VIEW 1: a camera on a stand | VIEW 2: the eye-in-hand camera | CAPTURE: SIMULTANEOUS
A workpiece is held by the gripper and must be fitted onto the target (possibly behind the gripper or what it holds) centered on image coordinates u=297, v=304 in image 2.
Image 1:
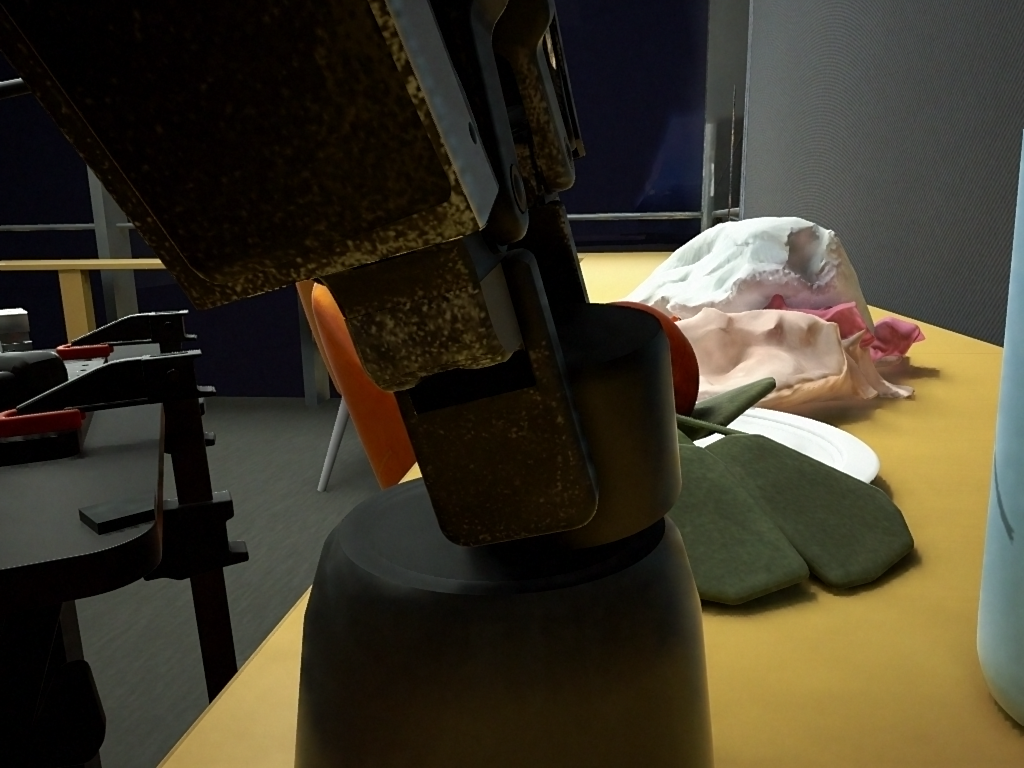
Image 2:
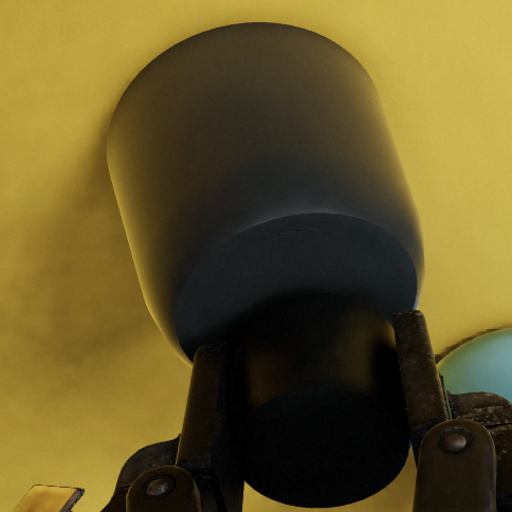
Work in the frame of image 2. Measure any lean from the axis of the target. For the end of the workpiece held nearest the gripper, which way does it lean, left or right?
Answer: left
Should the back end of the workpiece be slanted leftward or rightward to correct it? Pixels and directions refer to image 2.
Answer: It should be slanted rightward.
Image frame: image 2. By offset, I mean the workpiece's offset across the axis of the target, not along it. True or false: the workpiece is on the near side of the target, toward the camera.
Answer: False
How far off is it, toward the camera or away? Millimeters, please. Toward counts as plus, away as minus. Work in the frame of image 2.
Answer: -11.2 mm
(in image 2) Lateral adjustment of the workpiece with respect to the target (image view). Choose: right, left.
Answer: Left
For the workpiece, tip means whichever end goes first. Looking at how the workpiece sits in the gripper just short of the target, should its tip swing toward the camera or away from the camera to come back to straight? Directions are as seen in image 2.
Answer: Its tip should swing 5° toward the camera.
